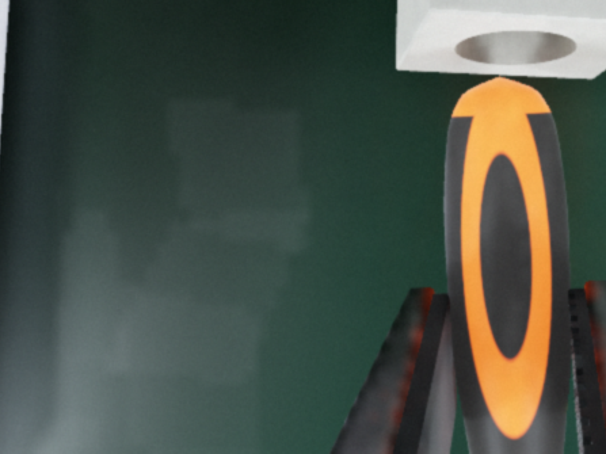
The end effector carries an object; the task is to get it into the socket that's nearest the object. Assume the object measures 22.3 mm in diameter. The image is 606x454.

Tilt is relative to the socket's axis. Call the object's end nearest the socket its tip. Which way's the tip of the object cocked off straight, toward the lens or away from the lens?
Toward
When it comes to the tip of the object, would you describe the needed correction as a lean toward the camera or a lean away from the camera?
Away
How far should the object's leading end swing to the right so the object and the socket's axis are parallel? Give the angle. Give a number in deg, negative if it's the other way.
+1.2
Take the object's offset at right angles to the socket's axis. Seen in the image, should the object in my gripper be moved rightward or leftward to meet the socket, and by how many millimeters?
Rightward, 3.2 mm
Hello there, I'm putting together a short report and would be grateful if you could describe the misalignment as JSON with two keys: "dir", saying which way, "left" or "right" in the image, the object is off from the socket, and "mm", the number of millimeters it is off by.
{"dir": "left", "mm": 3.2}
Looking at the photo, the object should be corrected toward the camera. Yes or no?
No
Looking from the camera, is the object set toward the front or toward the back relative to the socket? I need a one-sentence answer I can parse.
It is set toward the front.
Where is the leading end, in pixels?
(499, 76)
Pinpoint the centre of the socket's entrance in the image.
(515, 48)
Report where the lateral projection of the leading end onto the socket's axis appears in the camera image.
(516, 80)
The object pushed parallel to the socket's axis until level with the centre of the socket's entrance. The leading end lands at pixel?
(498, 45)
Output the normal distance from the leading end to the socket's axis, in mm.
4.3 mm
